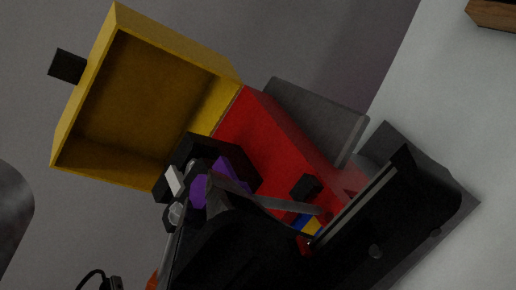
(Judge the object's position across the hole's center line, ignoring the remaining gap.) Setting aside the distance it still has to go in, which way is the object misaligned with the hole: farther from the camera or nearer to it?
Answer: Farther
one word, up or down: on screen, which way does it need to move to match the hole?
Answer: down
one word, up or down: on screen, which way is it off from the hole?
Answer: up
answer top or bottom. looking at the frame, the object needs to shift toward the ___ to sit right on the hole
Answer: bottom
